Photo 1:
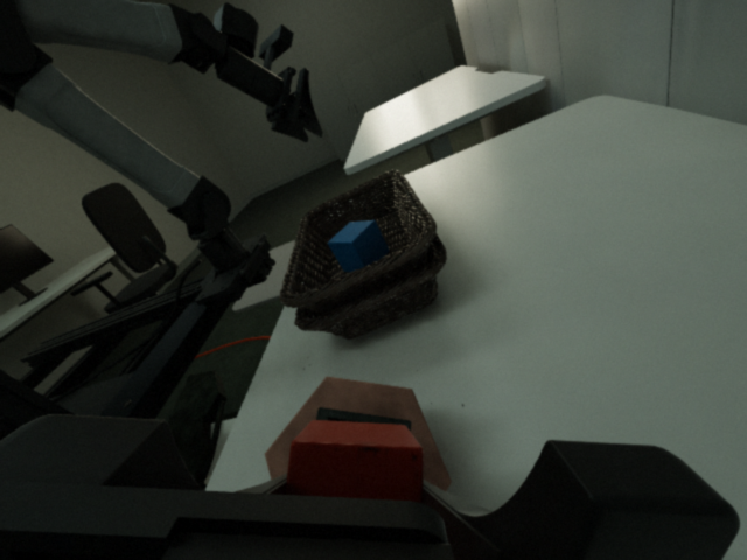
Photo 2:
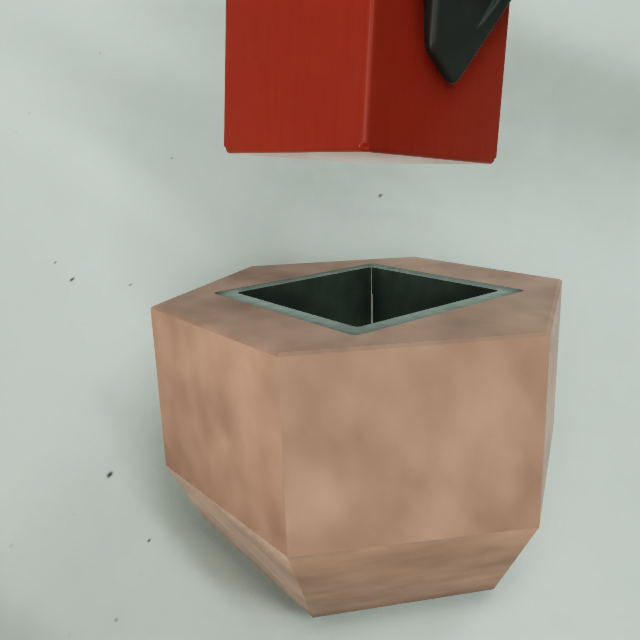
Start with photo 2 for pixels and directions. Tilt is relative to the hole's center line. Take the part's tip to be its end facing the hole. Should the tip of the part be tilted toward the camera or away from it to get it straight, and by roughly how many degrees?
Away from the camera, 4°

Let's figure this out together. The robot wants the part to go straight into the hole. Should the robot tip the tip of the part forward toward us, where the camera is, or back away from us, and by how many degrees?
Back away from us, 4 degrees.

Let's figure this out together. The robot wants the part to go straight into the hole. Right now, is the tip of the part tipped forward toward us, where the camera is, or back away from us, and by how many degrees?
Forward toward us, 4 degrees.

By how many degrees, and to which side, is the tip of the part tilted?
4° to the left

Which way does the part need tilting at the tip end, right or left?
Right

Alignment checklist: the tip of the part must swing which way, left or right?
right

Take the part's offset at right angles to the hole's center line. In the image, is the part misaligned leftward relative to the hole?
Yes

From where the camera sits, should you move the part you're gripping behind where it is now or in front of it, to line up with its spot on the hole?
Behind

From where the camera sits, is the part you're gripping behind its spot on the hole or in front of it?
In front

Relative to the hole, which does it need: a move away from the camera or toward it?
away
